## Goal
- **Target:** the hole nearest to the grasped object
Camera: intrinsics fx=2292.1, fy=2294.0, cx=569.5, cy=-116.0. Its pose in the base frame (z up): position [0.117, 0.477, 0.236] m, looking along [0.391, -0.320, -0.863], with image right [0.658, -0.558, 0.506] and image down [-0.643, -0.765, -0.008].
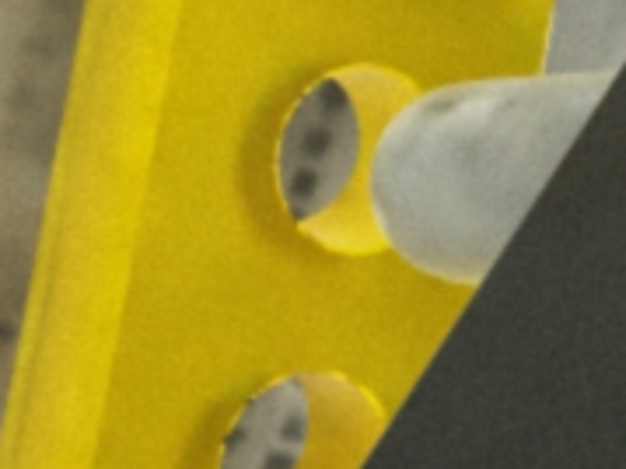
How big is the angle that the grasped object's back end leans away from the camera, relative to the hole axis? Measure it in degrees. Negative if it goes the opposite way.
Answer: 3
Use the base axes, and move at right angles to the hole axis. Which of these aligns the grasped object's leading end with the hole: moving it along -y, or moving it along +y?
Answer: -y
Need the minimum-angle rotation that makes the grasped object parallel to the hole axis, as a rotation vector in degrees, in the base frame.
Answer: [1, -7, 0]
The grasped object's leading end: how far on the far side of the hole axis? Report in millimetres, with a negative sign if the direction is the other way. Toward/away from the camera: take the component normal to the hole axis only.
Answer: -3.3
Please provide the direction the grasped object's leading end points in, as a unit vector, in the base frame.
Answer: [-0.11, -0.02, -0.99]
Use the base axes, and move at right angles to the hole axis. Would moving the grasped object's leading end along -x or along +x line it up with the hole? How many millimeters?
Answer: +x, 2.3 mm
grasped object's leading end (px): [431, 181]
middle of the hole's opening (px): [362, 159]
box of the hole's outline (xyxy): [280, 69, 443, 248]
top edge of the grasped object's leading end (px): [446, 101]
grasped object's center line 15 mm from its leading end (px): [534, 183]
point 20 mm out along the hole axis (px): [467, 182]
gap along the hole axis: 20.2 mm
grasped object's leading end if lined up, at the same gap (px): [468, 183]
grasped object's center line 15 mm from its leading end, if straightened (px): [522, 202]
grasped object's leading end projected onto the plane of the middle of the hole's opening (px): [328, 158]
